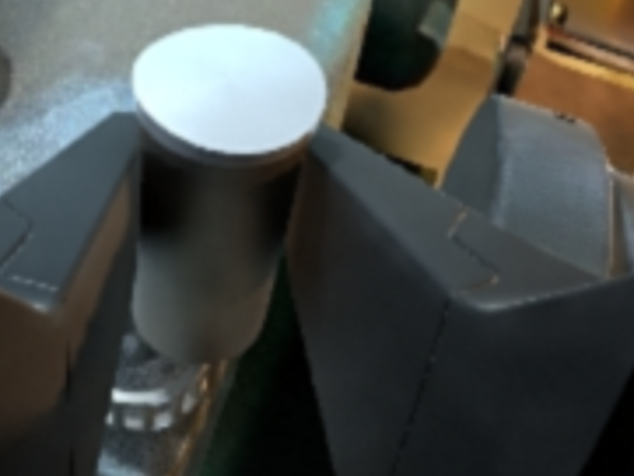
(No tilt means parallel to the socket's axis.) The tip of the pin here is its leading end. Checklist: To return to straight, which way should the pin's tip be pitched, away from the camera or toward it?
The tip should be pitched 4° away from the camera.

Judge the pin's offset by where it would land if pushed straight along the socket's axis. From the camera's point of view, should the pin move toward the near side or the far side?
Toward the far side.

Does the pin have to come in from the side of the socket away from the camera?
No

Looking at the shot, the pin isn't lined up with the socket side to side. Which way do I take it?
Left

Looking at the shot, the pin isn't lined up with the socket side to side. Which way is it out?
Right
